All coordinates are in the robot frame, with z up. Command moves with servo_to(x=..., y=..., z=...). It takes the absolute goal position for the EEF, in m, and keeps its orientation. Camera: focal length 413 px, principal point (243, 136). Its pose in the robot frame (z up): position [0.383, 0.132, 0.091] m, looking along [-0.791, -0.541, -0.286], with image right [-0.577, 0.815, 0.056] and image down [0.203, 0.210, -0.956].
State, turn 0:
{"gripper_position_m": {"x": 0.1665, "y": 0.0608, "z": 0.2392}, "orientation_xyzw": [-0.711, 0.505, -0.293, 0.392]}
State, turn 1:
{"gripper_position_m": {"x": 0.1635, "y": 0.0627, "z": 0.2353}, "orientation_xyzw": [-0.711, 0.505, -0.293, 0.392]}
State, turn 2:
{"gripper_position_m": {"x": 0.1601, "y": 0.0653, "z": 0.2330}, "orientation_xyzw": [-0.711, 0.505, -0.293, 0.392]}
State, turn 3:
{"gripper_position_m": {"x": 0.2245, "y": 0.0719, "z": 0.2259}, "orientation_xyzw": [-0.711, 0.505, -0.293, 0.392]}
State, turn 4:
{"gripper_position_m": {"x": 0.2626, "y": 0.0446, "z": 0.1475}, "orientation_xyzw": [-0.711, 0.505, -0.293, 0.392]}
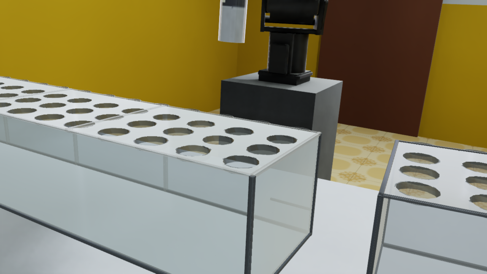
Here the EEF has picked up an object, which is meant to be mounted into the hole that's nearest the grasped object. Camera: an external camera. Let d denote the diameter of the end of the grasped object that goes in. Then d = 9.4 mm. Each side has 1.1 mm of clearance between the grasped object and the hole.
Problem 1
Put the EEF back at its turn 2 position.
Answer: servo_to(x=0.1601, y=0.0653, z=0.2330)
